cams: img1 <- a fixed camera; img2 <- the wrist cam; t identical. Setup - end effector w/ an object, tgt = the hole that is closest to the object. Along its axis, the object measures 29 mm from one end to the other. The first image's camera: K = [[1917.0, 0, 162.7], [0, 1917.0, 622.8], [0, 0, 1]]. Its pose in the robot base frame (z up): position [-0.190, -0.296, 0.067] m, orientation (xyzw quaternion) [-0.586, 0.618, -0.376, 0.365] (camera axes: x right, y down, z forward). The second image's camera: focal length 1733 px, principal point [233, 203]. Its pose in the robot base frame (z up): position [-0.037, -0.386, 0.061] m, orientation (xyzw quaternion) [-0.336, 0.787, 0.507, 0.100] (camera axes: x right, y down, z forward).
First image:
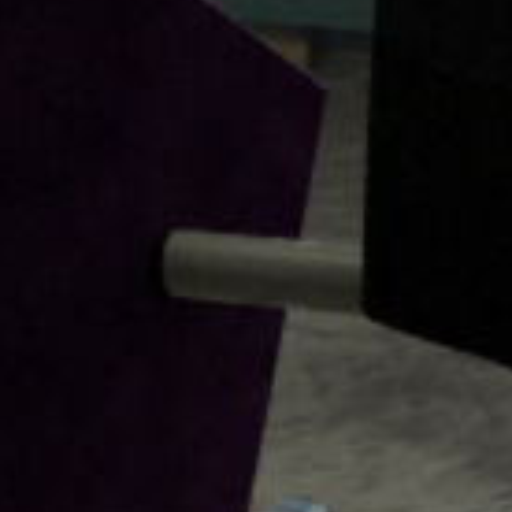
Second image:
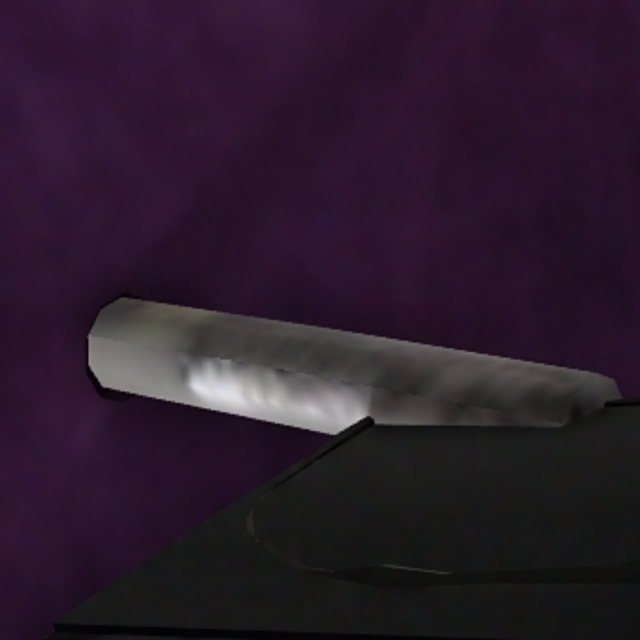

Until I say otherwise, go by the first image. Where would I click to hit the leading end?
[175, 262]
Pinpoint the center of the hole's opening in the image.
[166, 267]
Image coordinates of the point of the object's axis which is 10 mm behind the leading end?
[305, 273]
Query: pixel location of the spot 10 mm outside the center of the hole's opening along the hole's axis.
[292, 285]
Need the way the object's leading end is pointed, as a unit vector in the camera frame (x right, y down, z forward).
[-0.91, -0.14, 0.38]
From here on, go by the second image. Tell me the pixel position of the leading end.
[122, 344]
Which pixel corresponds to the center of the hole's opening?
[125, 347]
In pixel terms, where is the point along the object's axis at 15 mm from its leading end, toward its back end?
[336, 386]
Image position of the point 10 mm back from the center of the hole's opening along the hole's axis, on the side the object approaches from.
[269, 376]
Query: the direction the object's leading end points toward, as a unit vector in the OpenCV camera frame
[-0.70, -0.07, 0.71]
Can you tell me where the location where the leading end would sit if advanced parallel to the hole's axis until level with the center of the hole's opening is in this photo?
[116, 343]
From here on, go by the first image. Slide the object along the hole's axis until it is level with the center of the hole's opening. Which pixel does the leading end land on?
[170, 262]
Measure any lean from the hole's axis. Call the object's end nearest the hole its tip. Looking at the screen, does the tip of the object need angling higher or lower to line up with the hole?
Higher
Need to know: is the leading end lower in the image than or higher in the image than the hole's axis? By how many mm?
Higher, 0.4 mm
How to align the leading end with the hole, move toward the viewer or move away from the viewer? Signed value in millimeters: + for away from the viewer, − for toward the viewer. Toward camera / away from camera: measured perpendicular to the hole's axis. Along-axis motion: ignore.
-0.5
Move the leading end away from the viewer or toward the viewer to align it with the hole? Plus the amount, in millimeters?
Toward, 0.5 mm
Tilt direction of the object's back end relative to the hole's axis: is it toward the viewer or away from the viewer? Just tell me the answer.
Away
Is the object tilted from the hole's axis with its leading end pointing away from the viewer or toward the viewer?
Toward
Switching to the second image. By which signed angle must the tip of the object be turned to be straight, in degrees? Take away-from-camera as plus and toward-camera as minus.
-4°
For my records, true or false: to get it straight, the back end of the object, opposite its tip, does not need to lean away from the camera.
False
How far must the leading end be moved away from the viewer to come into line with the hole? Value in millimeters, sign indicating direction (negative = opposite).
+0.7
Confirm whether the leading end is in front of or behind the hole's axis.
In front
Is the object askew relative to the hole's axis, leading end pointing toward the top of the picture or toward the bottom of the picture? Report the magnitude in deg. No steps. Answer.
0 degrees
